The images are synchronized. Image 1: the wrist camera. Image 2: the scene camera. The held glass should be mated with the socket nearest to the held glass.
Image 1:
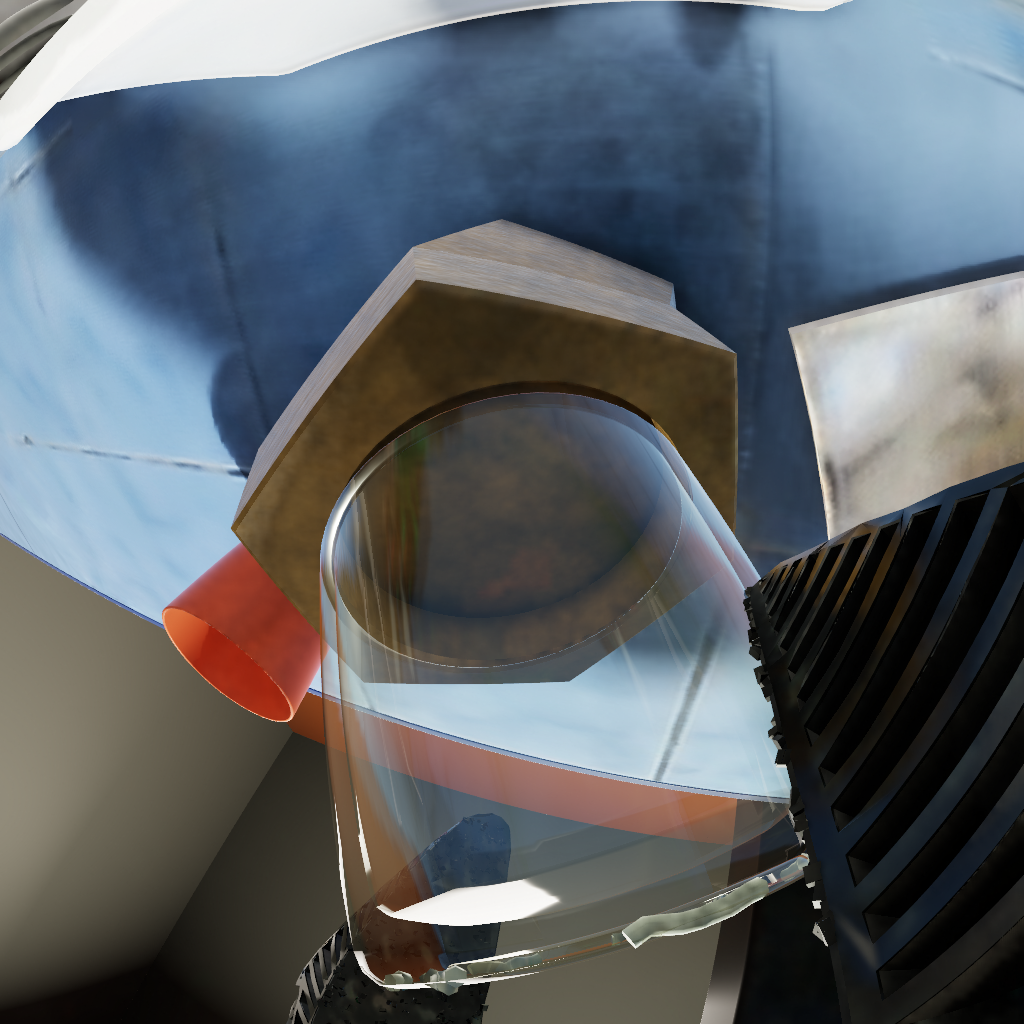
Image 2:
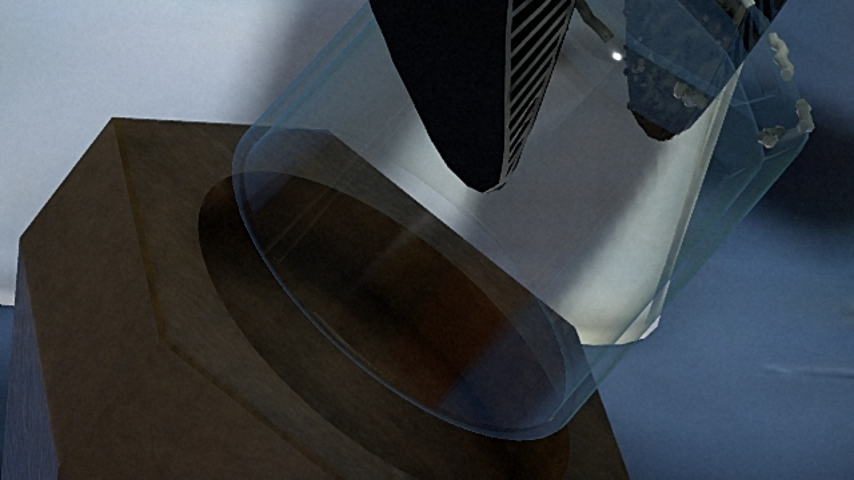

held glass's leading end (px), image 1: (516, 565)
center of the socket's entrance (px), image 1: (519, 551)
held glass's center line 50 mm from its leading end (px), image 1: (595, 816)
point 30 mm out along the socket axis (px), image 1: (553, 668)
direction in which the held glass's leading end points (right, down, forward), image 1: [-0.21, -0.64, 0.74]
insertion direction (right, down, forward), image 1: [-0.19, -0.62, 0.76]
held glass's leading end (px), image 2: (407, 276)
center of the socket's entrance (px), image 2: (387, 332)
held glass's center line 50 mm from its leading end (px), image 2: (590, 73)
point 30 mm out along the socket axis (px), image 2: (492, 209)
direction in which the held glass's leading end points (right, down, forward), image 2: [-0.60, 0.67, 0.43]
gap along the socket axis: 8.6 mm
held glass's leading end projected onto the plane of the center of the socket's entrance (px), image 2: (378, 311)
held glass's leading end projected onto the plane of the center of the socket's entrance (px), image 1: (508, 535)
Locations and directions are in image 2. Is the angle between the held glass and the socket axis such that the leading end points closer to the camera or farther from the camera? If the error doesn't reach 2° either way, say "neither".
neither
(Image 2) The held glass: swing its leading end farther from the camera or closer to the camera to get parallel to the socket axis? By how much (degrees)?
closer, 1°
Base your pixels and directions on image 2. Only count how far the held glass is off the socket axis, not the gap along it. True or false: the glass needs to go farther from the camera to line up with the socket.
False
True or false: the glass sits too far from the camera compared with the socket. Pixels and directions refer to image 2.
True
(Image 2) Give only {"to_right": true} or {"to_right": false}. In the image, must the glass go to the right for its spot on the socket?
{"to_right": true}
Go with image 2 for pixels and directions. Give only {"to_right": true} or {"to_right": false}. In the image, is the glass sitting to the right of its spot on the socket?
{"to_right": false}
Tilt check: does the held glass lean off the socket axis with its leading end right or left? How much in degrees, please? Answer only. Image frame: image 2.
left, 2°
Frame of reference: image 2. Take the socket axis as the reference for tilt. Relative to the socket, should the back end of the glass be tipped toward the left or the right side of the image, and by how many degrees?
Toward the left side, 2 degrees
